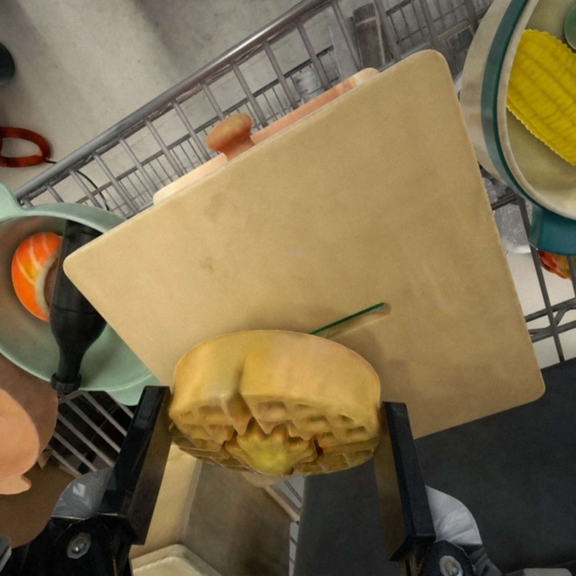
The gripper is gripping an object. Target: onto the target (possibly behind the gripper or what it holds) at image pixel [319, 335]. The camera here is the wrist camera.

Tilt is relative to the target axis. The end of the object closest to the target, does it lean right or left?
It leans right.
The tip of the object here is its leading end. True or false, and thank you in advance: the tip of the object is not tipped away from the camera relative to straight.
True
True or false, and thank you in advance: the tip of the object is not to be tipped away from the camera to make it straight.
False
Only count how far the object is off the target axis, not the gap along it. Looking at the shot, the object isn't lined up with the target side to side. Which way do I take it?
Right
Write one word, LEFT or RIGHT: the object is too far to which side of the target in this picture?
LEFT
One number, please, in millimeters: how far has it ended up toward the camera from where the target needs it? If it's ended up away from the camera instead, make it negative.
-7.4 mm
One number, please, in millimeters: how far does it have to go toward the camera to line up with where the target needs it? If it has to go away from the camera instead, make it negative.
+7.4 mm
